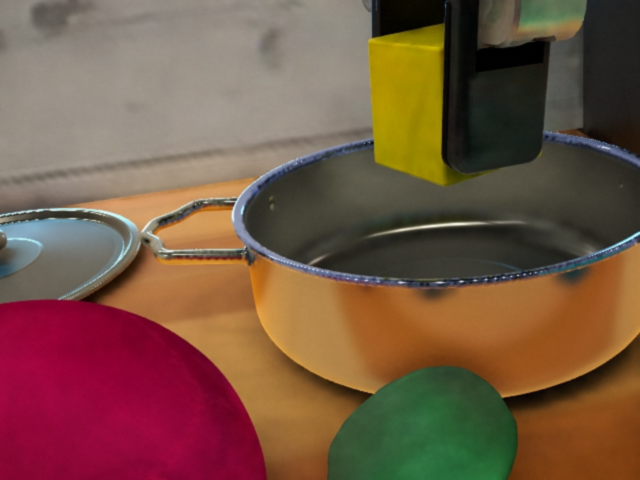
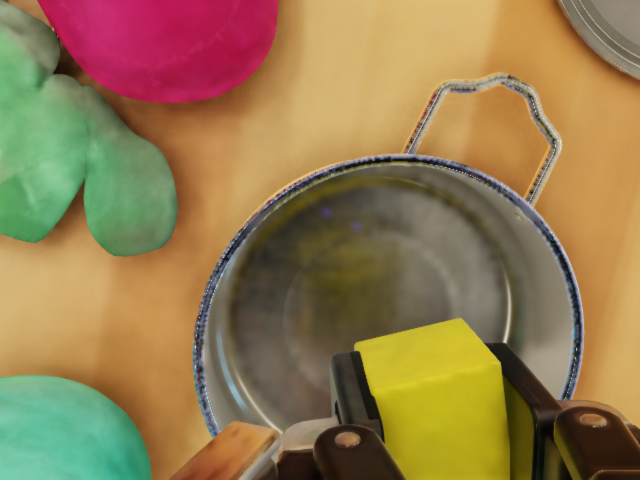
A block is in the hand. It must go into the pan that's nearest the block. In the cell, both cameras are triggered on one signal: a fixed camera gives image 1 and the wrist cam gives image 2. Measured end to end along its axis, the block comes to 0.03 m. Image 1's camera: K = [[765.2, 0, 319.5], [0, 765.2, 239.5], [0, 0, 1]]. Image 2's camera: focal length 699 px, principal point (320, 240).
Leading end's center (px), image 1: (456, 160)
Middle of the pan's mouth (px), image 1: (442, 186)
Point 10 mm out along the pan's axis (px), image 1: (440, 145)
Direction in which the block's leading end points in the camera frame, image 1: [0.12, 0.92, 0.38]
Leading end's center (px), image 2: (415, 383)
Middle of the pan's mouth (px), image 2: (395, 354)
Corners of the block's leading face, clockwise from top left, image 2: (352, 339), (461, 316), (476, 425), (370, 449)
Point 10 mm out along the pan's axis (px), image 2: (404, 369)
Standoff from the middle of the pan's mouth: 4 mm
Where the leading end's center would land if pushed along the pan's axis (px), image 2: (411, 377)
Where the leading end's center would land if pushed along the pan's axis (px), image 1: (456, 176)

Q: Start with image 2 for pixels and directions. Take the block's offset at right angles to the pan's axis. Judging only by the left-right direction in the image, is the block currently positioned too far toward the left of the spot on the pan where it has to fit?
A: No

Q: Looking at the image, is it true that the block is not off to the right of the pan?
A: No

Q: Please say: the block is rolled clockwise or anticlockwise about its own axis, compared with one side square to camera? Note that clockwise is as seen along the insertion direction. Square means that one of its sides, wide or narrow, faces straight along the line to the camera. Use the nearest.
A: Clockwise

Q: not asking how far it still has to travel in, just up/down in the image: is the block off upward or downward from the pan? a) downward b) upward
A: a

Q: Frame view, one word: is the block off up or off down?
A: down

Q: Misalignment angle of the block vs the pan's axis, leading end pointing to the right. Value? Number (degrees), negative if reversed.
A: -1

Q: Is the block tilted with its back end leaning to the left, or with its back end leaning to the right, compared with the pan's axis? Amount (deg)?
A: 1° right

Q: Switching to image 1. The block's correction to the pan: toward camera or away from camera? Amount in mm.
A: Toward camera, 7 mm.

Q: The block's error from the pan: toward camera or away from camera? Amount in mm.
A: Away from camera, 7 mm.
